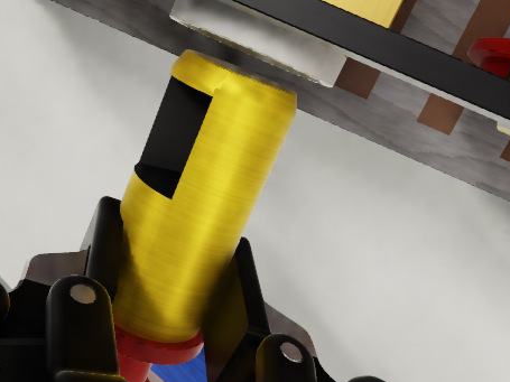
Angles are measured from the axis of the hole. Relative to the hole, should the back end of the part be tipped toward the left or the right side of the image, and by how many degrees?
Toward the left side, 2 degrees
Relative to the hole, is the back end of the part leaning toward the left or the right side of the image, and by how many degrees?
Toward the right side, 2 degrees
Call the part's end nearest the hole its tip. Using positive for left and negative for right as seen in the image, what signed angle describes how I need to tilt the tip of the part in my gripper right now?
-2°
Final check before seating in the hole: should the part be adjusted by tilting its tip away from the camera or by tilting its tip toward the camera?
It should be adjusted by tilting its tip 2° away from the camera.
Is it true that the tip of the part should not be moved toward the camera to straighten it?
Yes
